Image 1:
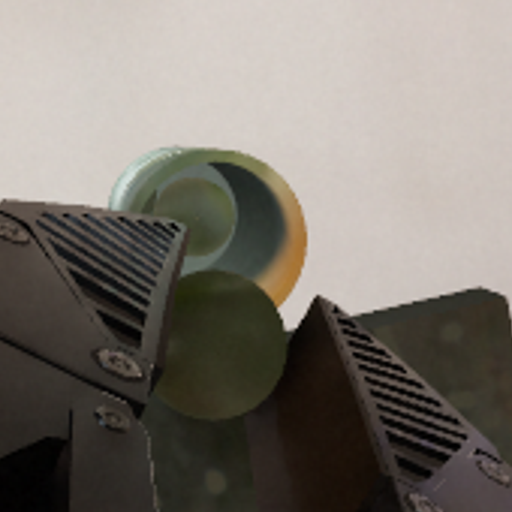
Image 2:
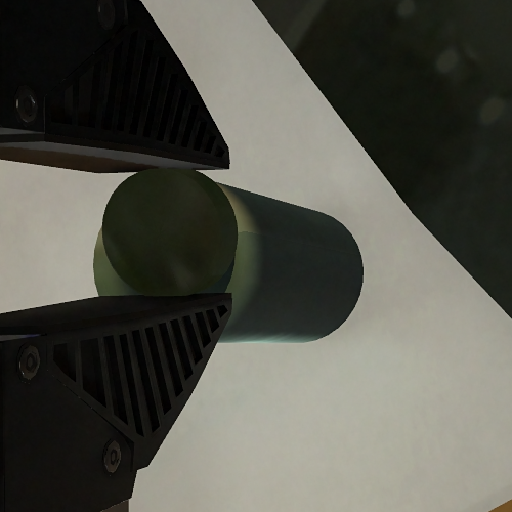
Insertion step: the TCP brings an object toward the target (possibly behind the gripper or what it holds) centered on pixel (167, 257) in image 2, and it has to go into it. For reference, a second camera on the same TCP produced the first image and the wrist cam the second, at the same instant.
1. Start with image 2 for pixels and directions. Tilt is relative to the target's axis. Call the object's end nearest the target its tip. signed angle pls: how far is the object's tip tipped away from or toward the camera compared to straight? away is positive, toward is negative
+2°
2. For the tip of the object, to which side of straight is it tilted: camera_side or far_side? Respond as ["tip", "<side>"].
["tip", "far_side"]
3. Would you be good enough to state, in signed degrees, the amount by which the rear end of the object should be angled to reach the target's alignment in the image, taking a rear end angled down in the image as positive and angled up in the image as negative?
-13°
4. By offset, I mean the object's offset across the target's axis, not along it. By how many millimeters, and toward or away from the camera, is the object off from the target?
14 mm toward the camera.
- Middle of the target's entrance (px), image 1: (216, 243)
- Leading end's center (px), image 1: (213, 341)
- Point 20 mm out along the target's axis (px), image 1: (236, 258)
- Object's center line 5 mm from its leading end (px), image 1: (212, 345)
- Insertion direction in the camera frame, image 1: [-0.21, -0.22, 0.95]
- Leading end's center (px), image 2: (179, 230)
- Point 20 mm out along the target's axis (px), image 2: (110, 248)
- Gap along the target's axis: 20 mm
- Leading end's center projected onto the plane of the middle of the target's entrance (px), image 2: (230, 240)
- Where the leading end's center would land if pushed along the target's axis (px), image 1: (196, 318)
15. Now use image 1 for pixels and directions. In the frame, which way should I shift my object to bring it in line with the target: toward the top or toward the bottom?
top
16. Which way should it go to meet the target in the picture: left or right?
Right
